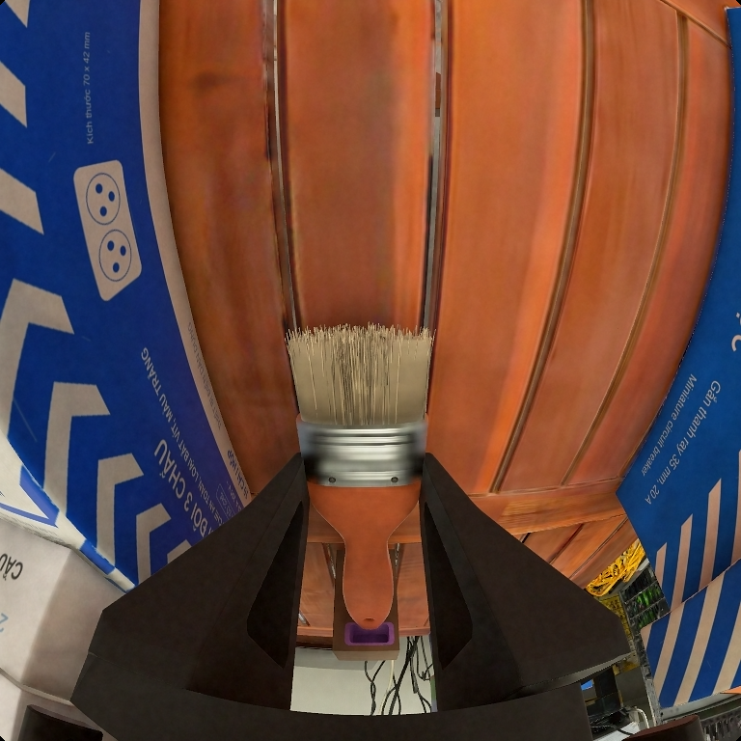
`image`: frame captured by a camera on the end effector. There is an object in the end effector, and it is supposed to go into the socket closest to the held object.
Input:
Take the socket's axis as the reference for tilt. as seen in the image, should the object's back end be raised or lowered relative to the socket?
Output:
it should be lowered.
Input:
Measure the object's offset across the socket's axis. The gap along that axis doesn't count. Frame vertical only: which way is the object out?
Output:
Toward the top
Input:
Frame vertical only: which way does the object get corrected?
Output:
Toward the bottom
